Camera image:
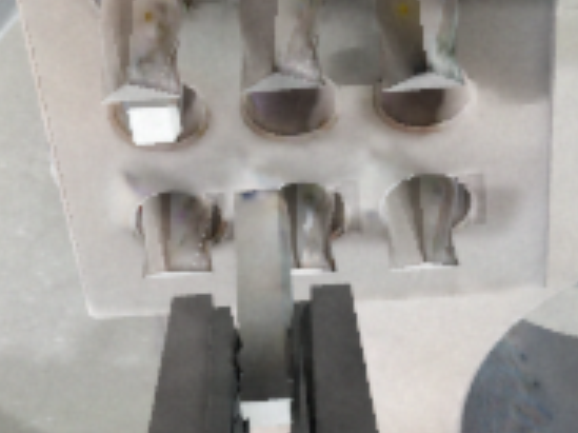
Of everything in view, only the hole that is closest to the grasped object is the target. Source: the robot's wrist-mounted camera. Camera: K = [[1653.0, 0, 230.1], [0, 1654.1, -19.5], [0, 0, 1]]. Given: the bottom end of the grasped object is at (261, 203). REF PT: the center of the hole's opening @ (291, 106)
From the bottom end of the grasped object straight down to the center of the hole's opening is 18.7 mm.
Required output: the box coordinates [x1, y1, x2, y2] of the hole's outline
[244, 71, 337, 140]

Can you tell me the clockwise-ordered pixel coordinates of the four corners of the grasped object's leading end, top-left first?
(233, 191), (284, 187), (289, 215), (239, 219)

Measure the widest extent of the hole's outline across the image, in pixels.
93

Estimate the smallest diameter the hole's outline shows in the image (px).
68

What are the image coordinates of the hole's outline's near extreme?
(290, 71)

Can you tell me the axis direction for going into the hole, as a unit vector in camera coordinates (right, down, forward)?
[0.01, -0.63, 0.78]

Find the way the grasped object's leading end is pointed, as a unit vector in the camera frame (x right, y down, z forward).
[-0.02, -0.75, 0.66]

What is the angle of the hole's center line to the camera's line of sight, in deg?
43

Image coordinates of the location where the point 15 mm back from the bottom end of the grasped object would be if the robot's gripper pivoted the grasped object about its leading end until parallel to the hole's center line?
(262, 303)

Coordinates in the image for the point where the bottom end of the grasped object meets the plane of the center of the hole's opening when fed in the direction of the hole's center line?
(261, 95)

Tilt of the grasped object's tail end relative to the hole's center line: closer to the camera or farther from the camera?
farther

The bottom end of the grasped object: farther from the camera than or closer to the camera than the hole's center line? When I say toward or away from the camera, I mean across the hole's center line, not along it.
closer

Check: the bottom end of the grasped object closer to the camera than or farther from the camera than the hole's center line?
closer
